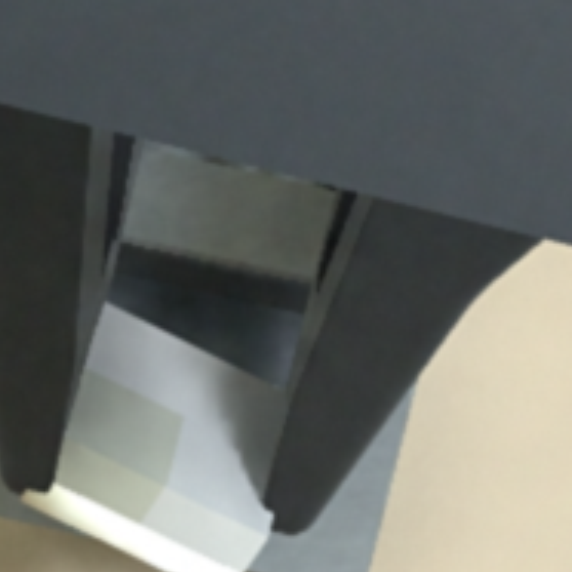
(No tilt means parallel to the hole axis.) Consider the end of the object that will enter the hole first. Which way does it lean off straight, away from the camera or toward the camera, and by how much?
Away from the camera, 2.8°

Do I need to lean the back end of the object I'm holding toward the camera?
No.

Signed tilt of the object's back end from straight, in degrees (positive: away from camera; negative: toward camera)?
-2.8°

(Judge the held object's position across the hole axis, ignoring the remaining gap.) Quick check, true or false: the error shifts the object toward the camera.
True

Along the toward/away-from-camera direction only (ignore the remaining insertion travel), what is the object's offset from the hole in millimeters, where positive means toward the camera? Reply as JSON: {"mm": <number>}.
{"mm": 8.1}

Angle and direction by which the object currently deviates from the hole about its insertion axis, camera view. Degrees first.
17.5° clockwise

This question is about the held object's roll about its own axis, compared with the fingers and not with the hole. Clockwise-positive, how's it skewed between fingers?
+15.7°
